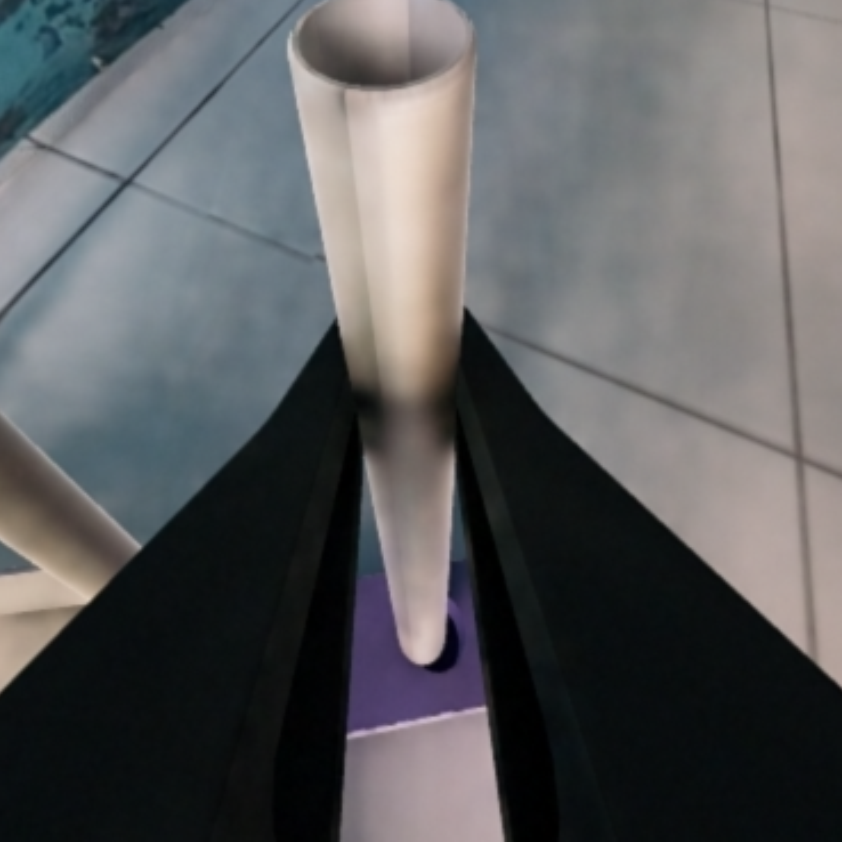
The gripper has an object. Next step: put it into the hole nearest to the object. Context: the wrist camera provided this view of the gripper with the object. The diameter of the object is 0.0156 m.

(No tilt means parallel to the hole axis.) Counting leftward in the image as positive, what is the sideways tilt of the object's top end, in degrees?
3°
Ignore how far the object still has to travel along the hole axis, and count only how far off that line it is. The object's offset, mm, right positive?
-5.3 mm
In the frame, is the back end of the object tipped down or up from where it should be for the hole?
up
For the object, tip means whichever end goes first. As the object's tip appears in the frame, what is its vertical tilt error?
Tip tilted down
